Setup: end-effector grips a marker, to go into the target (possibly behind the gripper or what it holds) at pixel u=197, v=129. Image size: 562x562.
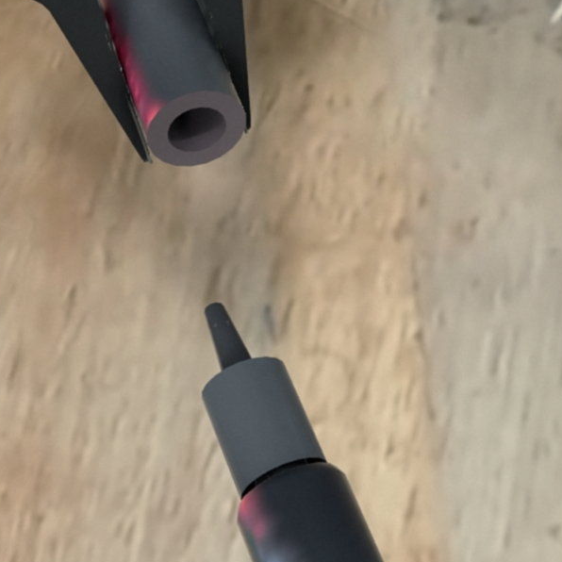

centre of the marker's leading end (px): (213,307)
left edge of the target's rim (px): (168,139)
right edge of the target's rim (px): (225,120)
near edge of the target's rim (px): (190,109)
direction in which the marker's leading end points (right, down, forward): [-0.39, -0.79, 0.47]
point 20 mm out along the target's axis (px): (234,227)
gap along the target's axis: 29.7 mm
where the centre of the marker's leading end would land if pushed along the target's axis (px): (159,155)
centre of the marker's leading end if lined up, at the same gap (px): (255,280)

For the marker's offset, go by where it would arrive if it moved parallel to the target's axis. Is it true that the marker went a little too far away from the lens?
Yes

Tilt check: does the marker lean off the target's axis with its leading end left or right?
left

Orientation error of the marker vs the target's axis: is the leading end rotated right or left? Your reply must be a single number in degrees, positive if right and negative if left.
-2

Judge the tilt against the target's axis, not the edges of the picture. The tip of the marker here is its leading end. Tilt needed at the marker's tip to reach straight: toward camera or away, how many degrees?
Away, 4°
